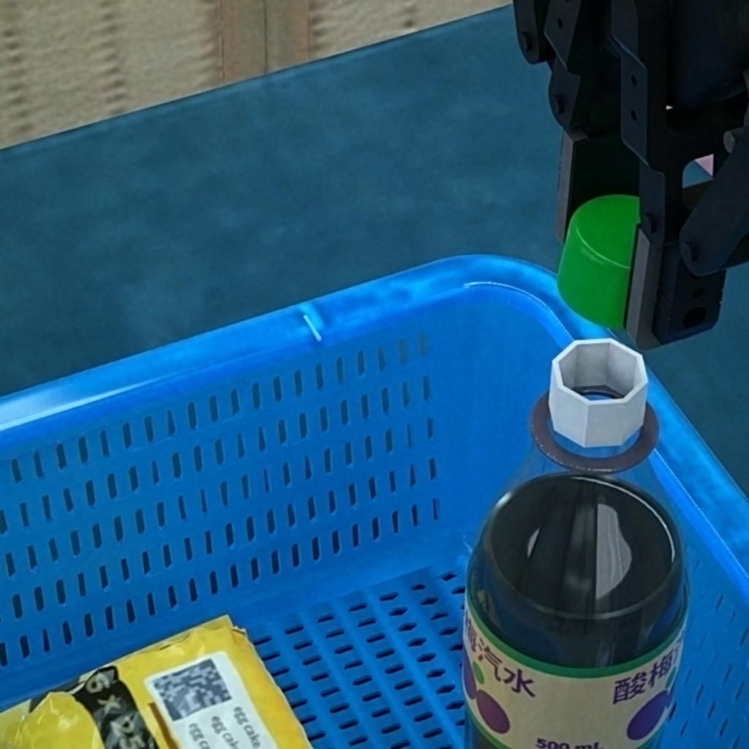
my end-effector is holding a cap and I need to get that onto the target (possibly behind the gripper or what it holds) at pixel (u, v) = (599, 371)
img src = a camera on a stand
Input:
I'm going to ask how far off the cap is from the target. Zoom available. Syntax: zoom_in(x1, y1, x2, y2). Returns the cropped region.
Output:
zoom_in(459, 220, 749, 510)
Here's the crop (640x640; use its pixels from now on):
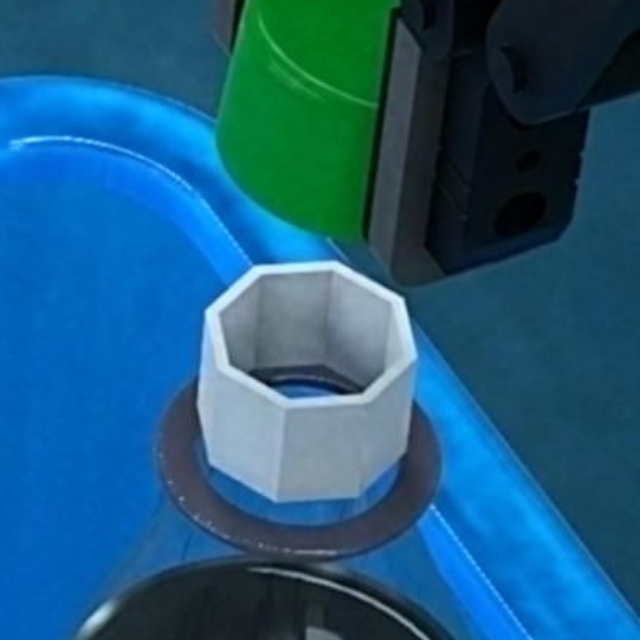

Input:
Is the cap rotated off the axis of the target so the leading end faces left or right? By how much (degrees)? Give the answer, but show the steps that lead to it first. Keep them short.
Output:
Leading end at (349, 154)
10 mm back along its center line: (366, 86)
If it were straight, that would be at (356, 88)
The difference has a component of 10.3 px right
At about 9.02 px/mm, that's 10.3 / 9.02 = 1.1 mm
Its upper end leans asin(1.1 / 10) = 6° that way, so its leading end points left
Answer: left, 6 degrees

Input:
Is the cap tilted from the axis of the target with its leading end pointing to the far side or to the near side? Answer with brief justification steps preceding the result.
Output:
If it were straight, the cap would be seen about 47° from end-on
It's seen about 51° from end-on
Its upper end leans 51 - 47 = 4° to the far side, so its leading end points to the near side
Answer: near side

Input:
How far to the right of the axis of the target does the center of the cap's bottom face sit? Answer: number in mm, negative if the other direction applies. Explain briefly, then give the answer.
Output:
Leading end at (349, 154), target at (310, 333)
Gap along the axis ≈ 34.1 mm
Pushed straight on, it lands at (326, 367)
Its miss has a component of 19.3 px right
Scale that way ≈ 8.6 px/mm
Offset = 19.3 / 8.6 = 2.2 mm
Answer: 2.2

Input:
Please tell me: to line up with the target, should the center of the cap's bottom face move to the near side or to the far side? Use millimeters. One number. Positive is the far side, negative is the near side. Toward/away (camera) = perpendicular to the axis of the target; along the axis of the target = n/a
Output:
5.2
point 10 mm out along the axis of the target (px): (316, 273)
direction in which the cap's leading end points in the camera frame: [-0.14, 0.74, 0.66]
